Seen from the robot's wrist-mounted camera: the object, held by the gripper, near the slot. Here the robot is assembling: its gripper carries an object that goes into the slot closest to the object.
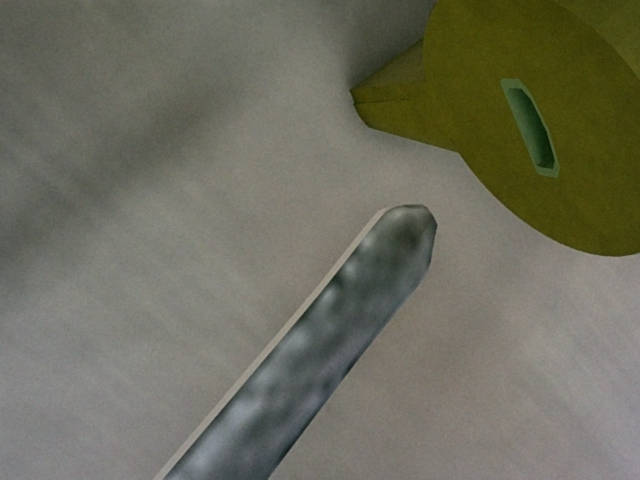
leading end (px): (427,216)
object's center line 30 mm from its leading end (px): (260,427)
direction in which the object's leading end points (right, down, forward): [0.59, -0.67, 0.45]
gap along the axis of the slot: 18.7 mm
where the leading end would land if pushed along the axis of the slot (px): (542,124)
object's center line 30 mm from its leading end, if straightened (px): (212,388)
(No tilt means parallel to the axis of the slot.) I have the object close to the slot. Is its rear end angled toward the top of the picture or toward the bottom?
Bottom
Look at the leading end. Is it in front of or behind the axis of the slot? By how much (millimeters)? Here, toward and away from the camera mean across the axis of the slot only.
in front, 2.0 mm
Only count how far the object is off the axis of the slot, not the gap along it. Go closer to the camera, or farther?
Farther.
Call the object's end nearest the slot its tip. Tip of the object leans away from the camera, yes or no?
Yes
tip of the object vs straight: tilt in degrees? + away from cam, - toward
+12°
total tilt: 16°
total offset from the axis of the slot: 2.0 mm
